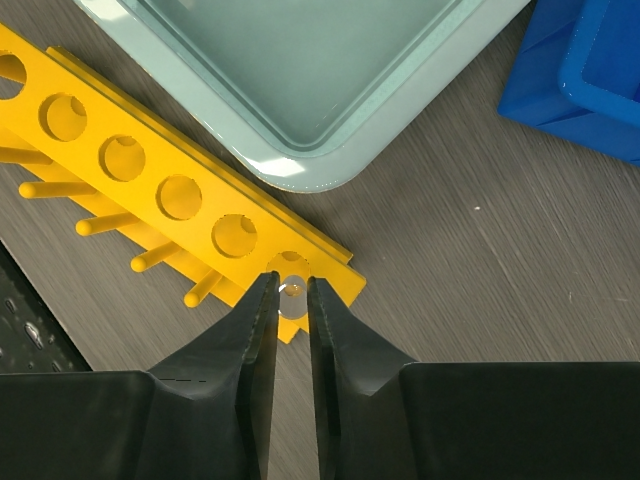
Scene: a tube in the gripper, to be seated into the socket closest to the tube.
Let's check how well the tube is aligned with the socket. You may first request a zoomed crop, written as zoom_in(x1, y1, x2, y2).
zoom_in(240, 220, 350, 330)
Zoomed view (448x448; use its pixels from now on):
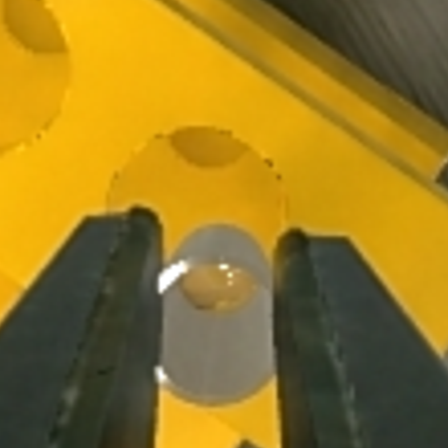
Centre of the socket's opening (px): (197, 218)
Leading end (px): (219, 269)
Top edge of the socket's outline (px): (196, 129)
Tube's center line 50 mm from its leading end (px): (216, 304)
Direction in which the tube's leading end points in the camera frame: [-0.05, 0.04, 1.00]
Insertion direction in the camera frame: [-0.04, -0.13, 0.99]
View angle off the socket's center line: 12 deg
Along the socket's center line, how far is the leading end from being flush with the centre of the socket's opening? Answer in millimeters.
Can't tell exactly from nearly end-on: roughly 0 to 20 mm. A side view would settle it.
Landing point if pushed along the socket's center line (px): (220, 263)
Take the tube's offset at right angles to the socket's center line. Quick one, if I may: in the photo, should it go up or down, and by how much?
Up, 5.6 mm
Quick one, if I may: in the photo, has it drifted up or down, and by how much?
Down, 5.6 mm
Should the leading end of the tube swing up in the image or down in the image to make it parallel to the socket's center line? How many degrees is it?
Up, 10 deg
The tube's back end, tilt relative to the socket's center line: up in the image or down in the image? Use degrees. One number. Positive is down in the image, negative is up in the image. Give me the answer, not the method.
-10
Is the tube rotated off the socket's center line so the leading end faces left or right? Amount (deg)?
Left, 1 deg
